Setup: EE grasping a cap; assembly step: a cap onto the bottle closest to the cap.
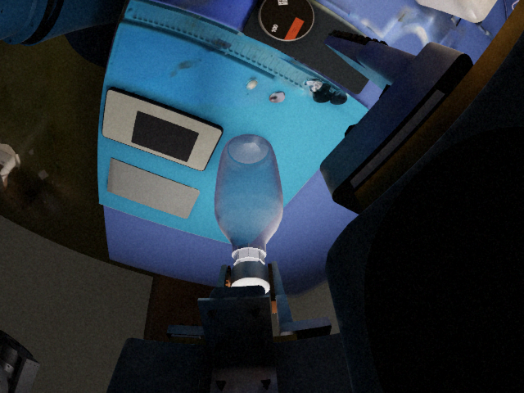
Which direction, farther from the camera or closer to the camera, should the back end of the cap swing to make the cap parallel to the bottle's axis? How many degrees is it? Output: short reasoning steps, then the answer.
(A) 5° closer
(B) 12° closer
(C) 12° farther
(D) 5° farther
If it were straight, the cap would be seen about 65° from end-on
It's seen about 53° from end-on
Its back end leans 65 - 53 = 12° closer to the camera, so its leading end points farther from the camera
Final answer: C

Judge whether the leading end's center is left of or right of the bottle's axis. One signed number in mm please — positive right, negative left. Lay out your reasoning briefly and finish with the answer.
Leading end at (249, 271), bottle at (249, 264)
Gap along the axis ≈ 5.0 mm
Pushed straight on, it lands at (249, 266)
Its miss has a component of 0.6 px right
Scale that way ≈ 1.26 px/mm
Offset = 0.6 / 1.26 = 0.5 mm
Final answer: 0.5

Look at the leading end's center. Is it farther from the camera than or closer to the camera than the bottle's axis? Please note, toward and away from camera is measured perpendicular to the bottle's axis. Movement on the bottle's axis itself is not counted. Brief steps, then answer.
Leading end at (249, 271), bottle at (249, 264)
Gap along the axis ≈ 5.0 mm
Pushed straight on, it lands at (249, 266)
Its miss has a component of 1.9 px farther from the camera
Scale that way ≈ 0.55 px/mm
Offset = 1.9 / 0.55 = 3.5 mm
Final answer: farther
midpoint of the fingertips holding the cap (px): (249, 271)
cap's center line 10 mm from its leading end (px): (250, 282)
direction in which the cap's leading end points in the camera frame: [-0.05, -0.56, 0.82]
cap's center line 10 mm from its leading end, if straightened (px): (250, 283)
